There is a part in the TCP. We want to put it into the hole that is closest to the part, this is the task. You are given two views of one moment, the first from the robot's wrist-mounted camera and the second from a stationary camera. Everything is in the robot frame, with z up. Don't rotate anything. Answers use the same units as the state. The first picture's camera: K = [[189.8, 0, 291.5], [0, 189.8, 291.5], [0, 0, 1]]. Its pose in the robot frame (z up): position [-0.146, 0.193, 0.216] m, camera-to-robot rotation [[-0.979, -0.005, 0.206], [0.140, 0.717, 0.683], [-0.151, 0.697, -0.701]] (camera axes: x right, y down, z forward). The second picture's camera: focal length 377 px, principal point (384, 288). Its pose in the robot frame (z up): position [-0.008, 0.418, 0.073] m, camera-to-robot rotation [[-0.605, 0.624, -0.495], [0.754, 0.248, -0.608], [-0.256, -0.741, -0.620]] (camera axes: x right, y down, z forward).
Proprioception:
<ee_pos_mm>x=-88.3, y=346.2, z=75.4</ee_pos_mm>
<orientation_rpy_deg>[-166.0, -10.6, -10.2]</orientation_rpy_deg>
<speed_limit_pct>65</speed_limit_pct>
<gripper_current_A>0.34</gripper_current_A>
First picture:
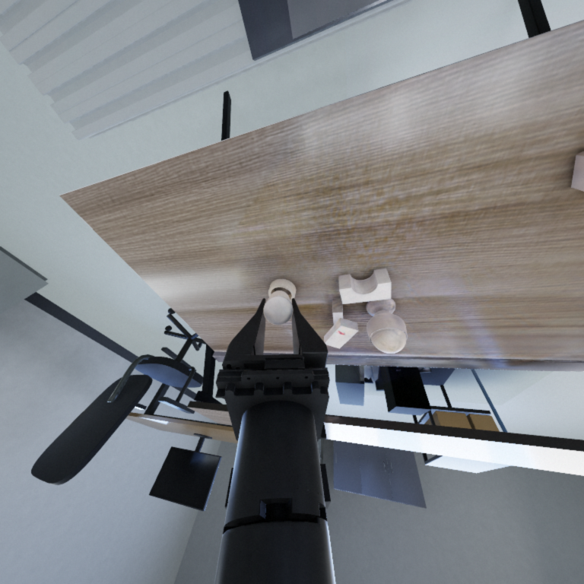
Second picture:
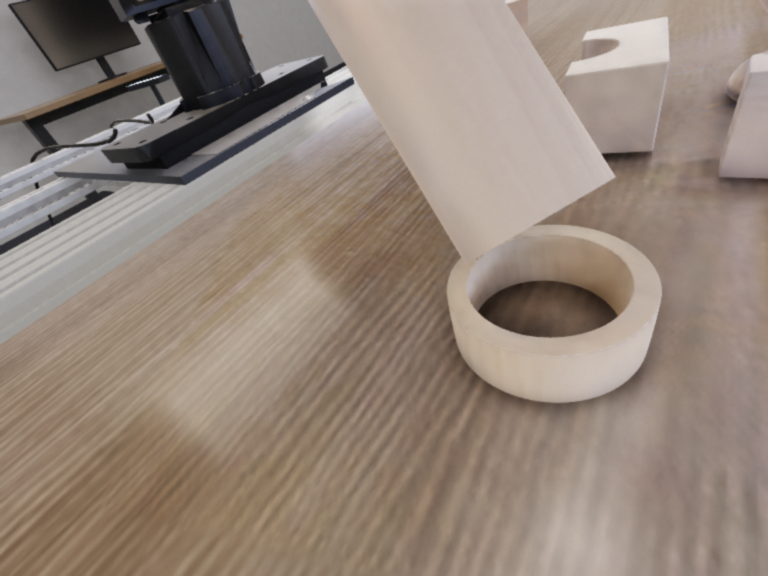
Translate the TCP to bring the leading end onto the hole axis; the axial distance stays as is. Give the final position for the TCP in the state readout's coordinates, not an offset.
x=-88.3, y=348.1, z=75.4
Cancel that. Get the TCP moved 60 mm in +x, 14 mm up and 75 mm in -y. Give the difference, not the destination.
x=60.0, y=-75.0, z=14.0
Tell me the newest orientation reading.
[-166.0, -10.6, -10.2]
